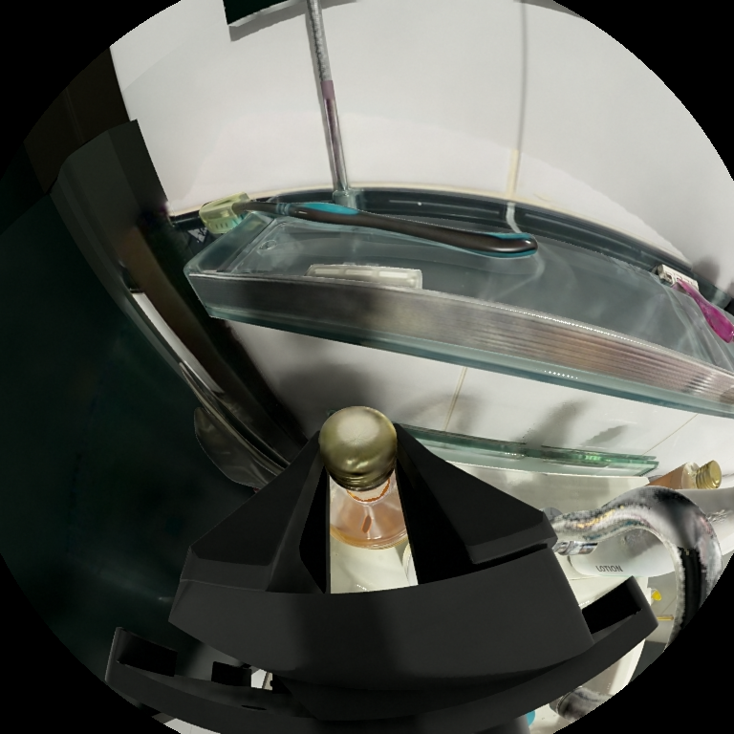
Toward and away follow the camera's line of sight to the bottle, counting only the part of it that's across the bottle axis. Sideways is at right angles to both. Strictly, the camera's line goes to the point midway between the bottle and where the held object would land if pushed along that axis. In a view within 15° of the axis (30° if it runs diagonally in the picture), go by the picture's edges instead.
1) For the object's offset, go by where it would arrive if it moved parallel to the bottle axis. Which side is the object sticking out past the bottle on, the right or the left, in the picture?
right
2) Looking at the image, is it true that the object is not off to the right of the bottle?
No
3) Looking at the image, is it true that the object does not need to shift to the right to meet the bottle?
Yes
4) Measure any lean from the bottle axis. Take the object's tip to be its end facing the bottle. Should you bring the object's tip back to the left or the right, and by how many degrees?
The right, 6°
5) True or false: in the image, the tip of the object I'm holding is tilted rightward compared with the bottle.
False
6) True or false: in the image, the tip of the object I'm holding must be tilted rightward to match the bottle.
True
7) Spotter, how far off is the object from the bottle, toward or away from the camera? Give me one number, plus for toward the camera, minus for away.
+2.7 mm
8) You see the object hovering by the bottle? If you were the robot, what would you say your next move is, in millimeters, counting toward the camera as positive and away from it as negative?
-2.7 mm
